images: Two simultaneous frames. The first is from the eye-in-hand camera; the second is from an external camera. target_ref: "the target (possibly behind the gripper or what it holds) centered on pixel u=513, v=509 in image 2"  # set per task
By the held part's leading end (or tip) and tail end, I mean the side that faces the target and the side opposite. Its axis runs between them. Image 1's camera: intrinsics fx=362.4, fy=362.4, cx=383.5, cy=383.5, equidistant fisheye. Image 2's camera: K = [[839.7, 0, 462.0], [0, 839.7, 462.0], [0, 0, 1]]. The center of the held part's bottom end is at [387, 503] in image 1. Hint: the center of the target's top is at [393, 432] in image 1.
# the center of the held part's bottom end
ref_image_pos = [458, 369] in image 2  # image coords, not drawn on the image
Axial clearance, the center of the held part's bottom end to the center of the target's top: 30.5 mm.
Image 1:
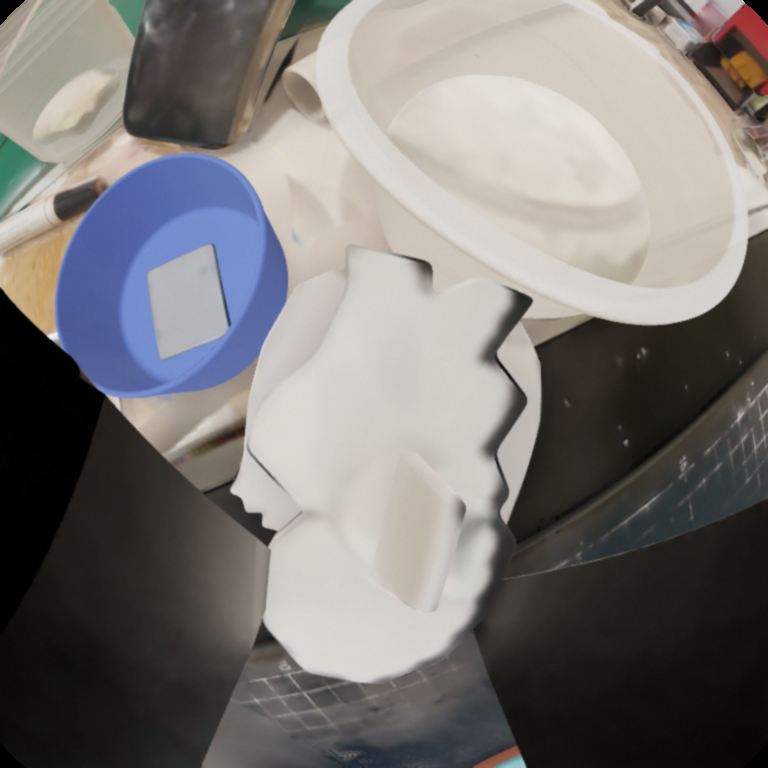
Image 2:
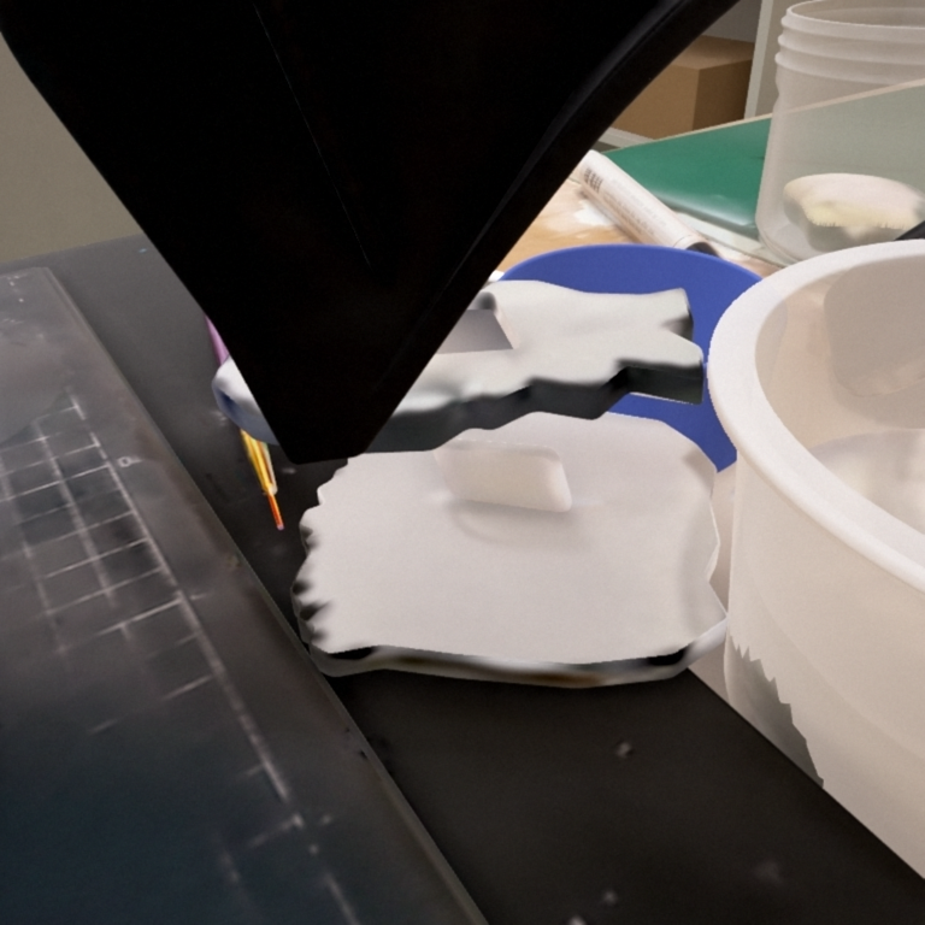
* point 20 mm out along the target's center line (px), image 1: [398, 442]
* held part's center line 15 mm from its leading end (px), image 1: [392, 544]
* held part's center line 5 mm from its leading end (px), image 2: [455, 344]
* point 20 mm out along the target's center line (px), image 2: [514, 422]
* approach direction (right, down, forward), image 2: [0.03, 0.82, 0.57]
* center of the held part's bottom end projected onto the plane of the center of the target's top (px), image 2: [464, 506]
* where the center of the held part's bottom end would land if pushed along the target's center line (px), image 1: [383, 468]
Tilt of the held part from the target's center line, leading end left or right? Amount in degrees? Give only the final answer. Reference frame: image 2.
right, 5.0 degrees
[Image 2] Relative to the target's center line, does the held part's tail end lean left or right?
left
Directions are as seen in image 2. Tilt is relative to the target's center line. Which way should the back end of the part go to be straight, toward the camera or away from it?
Away from the camera, by 1.9°.
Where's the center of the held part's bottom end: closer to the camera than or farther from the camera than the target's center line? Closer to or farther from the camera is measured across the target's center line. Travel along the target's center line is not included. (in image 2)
farther
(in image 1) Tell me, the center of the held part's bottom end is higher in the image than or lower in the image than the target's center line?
lower
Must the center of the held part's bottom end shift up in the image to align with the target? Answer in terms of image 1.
yes
